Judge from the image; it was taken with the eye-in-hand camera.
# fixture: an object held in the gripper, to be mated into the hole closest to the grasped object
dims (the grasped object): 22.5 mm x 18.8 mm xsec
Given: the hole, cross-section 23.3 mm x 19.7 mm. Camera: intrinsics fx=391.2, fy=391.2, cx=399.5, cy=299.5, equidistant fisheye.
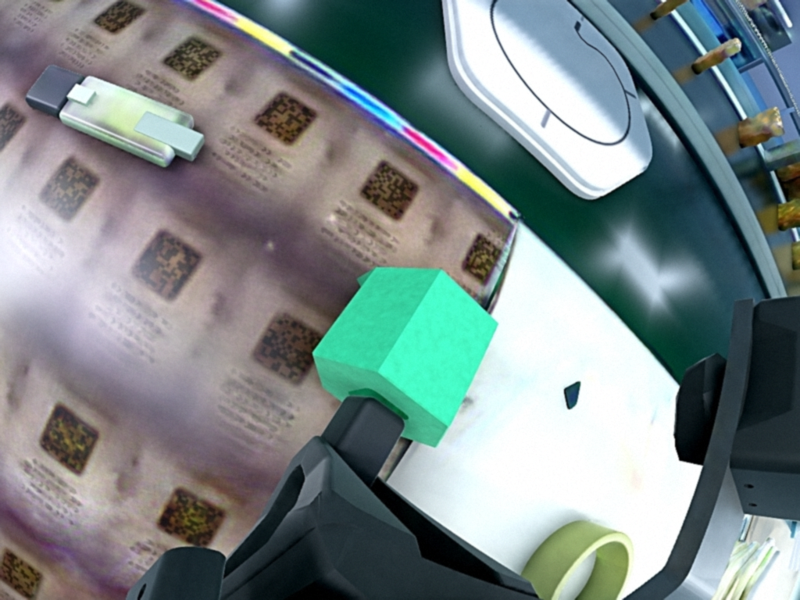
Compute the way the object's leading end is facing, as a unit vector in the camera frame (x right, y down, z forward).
[0.48, -0.75, 0.45]

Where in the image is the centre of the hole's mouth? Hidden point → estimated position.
(377, 405)

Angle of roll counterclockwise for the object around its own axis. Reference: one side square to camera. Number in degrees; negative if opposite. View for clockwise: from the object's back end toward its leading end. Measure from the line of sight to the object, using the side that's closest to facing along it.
-25

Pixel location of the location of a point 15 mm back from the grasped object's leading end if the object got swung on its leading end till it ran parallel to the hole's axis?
(356, 440)

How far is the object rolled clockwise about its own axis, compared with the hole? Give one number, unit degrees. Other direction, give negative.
4

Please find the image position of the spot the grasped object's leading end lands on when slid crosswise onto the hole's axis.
(375, 408)

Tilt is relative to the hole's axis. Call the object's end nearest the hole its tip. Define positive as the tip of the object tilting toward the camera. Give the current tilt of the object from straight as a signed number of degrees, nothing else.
5

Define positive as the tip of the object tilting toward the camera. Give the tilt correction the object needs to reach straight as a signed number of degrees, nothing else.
-5

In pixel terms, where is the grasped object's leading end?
(378, 405)

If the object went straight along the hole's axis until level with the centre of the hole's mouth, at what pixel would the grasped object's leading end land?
(379, 403)

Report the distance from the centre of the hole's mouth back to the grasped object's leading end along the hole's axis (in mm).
1

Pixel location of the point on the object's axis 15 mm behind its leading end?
(356, 441)

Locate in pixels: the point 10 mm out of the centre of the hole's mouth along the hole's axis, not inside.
(363, 427)

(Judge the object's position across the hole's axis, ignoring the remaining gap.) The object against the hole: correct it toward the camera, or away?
away

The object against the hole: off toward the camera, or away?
toward the camera

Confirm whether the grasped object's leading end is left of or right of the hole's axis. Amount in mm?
0 mm
